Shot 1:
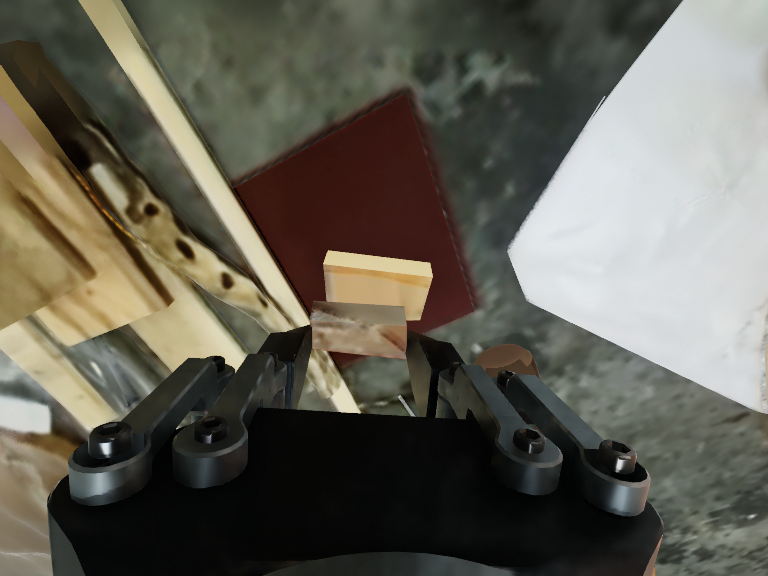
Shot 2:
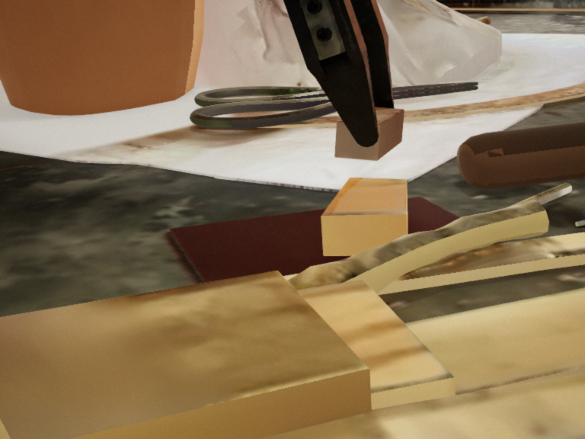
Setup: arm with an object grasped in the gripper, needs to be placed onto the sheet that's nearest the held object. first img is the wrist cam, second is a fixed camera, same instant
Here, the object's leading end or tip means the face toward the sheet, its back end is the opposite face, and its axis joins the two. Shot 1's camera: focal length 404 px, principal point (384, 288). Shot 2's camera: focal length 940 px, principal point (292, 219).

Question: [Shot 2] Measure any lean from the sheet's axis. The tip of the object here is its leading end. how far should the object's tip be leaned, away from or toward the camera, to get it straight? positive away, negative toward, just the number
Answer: +3°

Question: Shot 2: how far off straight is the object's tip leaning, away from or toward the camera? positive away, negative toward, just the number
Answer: -3°

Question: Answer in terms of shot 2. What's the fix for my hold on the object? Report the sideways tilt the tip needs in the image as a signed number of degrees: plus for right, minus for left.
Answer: 6°

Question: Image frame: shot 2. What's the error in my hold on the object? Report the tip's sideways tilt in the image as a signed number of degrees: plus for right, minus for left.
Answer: -6°

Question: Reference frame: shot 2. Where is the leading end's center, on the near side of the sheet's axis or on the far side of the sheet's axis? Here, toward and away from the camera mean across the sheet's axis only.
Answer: Near side

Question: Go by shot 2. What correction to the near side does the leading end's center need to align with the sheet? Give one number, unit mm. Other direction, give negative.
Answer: -3

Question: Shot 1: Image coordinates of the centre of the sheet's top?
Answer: (367, 255)

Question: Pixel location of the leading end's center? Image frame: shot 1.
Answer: (360, 320)

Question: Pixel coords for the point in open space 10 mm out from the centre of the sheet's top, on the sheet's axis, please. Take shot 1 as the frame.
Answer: (366, 263)

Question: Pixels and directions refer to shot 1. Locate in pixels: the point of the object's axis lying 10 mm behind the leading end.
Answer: (360, 335)

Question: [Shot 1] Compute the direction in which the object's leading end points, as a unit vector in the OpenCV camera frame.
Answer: [-0.04, -0.57, 0.82]

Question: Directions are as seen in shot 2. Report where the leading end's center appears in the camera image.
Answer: (369, 149)

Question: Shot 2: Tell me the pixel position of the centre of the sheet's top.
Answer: (336, 240)

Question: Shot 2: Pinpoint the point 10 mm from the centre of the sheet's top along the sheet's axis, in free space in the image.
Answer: (335, 216)

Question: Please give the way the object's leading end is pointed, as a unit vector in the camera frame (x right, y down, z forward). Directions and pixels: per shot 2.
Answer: [-0.05, 0.96, 0.27]

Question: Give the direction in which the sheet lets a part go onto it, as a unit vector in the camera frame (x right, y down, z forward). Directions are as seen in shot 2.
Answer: [0.06, 0.95, 0.31]

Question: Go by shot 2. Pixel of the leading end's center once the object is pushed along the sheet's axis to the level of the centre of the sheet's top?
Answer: (373, 240)

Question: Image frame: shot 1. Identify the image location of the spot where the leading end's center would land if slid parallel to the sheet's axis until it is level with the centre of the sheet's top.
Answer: (365, 281)

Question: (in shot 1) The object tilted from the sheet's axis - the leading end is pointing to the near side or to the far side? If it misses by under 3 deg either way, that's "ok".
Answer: Near side

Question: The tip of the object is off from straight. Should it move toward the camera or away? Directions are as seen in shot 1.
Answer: away
